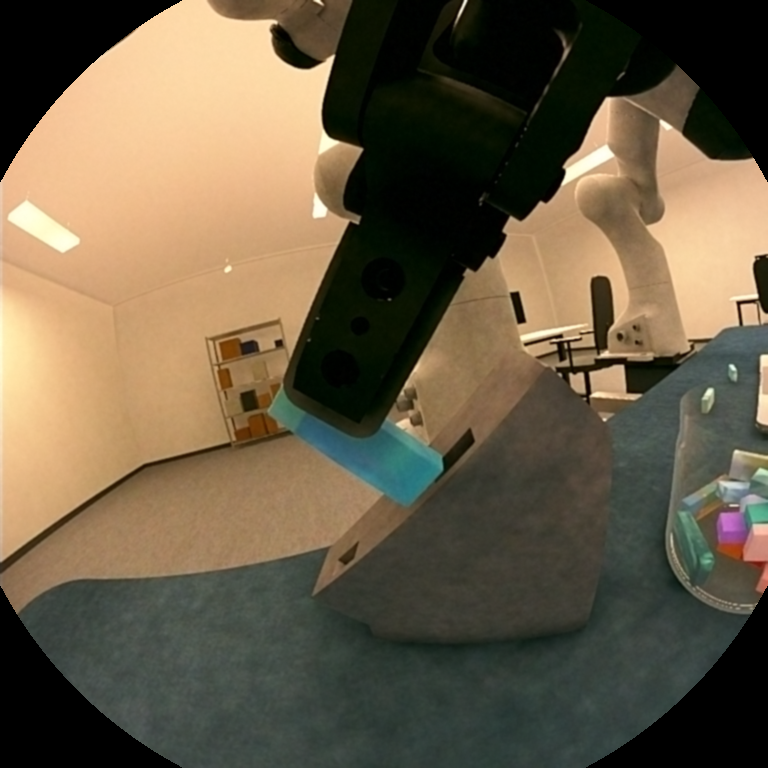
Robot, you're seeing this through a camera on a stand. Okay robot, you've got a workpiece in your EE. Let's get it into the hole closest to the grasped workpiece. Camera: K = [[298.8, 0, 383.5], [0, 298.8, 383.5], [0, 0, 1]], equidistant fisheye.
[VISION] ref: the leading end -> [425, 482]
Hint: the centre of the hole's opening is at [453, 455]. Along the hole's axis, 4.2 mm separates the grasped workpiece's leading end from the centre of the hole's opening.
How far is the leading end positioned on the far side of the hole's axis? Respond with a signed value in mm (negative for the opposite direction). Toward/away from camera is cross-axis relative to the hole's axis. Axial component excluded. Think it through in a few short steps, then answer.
Leading end at [425, 482], hole at [453, 455]
Gap along the axis ≈ 4.2 mm
Pushed straight in, it lands at [437, 490]
Its miss has a component of 6.7 px to the near side
Scale that way ≈ 1.46 px/mm
Offset = 6.7 / 1.46 = 4.6 mm
Final answer: -4.6
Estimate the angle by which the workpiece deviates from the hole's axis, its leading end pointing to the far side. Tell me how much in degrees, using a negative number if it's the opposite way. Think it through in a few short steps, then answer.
Leading end at [425, 482]
10 mm back along its center line: [392, 461]
If it were straight, that would be at [393, 461]
The difference has a component of 0.1 px to the far side
At about 0.98 px/mm, that's 0.1 / 0.98 = 0.1 mm
Its back end leans asin(0.1 / 10) = 1° that way, so its leading end points to the near side
Final answer: -1
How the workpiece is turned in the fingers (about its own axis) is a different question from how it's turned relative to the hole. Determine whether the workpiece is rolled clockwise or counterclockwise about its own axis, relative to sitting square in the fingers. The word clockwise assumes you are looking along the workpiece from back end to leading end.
counterclockwise
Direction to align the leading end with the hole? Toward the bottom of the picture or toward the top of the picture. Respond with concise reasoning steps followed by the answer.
Leading end at [425, 482], hole at [453, 455]
Gap along the axis ≈ 4.2 mm
Pushed straight in, it lands at [437, 490]
Its miss has a component of 37.5 px toward the bottom of the picture
Scale that way ≈ 3.79 px/mm
Offset = 37.5 / 3.79 = 9.9 mm
Final answer: up
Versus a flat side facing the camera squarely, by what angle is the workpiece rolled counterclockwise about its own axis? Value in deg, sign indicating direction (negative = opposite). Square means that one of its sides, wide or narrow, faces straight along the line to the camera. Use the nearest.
-28
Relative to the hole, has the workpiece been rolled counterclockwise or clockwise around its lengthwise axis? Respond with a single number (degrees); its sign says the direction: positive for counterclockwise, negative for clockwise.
1
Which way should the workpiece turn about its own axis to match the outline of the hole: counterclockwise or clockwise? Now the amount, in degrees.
clockwise, 1°
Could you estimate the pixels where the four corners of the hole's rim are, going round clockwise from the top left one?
[470, 426], [475, 441], [434, 484], [434, 466]
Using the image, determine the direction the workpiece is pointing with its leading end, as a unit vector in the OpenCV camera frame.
[0.82, 0.57, 0.05]
